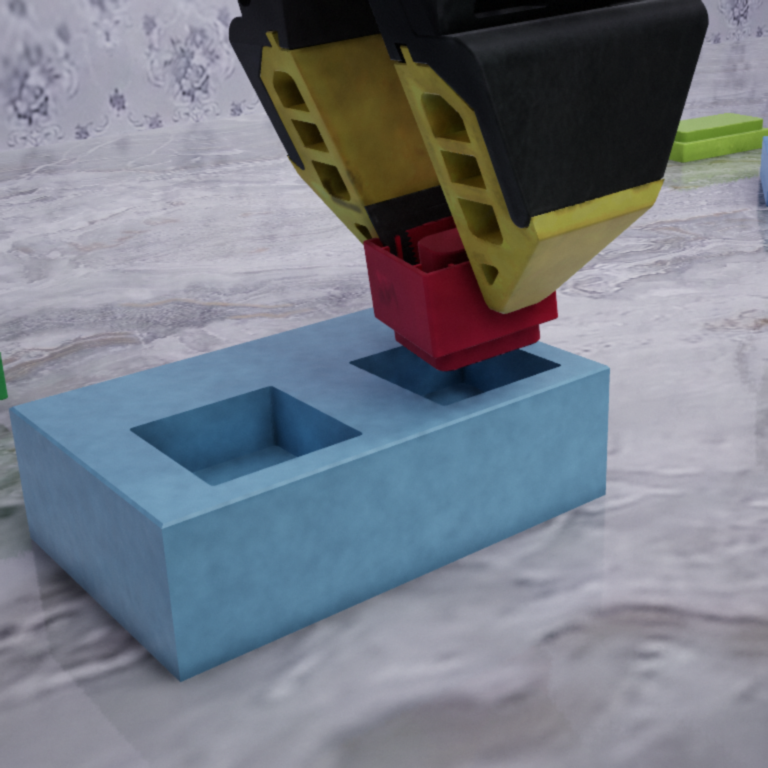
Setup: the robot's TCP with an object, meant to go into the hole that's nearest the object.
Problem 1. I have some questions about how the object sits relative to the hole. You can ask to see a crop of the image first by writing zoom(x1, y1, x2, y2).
zoom(210, 140, 670, 600)
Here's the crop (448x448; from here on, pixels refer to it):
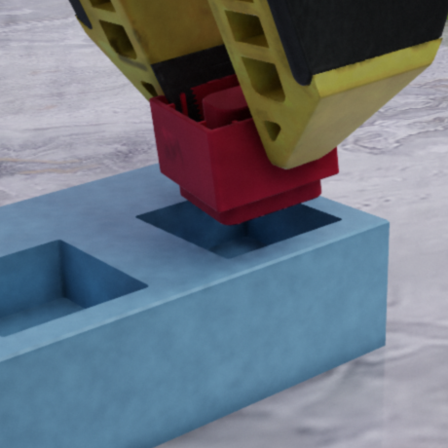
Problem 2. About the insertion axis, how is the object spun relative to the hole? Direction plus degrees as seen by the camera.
CW 12°
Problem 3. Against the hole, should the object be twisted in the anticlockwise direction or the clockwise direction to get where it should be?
anticlockwise
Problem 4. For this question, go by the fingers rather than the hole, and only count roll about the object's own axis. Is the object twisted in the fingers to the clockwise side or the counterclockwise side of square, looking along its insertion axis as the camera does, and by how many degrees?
the clockwise side, 11 degrees
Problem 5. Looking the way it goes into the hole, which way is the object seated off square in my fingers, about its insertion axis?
Clockwise
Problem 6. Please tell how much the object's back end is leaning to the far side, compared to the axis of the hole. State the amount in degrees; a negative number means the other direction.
-4
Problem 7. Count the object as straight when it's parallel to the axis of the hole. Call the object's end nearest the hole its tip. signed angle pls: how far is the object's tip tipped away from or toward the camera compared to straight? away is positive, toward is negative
+4°
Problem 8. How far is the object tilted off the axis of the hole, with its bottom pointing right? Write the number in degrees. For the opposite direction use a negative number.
6
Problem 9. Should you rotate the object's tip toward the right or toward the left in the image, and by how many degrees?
Toward the left, 6°
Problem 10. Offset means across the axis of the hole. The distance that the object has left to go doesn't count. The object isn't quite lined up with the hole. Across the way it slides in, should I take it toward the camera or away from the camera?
toward
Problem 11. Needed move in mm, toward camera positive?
2.2 mm
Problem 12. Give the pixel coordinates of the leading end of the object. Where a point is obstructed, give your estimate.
x=249, y=194
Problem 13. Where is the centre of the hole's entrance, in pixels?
x=237, y=218
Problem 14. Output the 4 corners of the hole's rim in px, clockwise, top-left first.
x=133, y=216, x=245, y=182, x=343, y=219, x=227, y=259
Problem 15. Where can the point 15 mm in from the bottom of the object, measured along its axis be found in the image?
x=242, y=135
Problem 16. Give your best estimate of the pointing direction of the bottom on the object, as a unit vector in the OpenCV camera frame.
[0.14, 0.89, 0.42]
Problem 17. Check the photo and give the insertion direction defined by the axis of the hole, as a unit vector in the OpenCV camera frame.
[0.04, 0.93, 0.38]
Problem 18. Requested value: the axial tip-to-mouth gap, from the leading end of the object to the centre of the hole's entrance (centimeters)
0.52 cm
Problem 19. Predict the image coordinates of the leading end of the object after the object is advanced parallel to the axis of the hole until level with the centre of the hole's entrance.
x=250, y=214
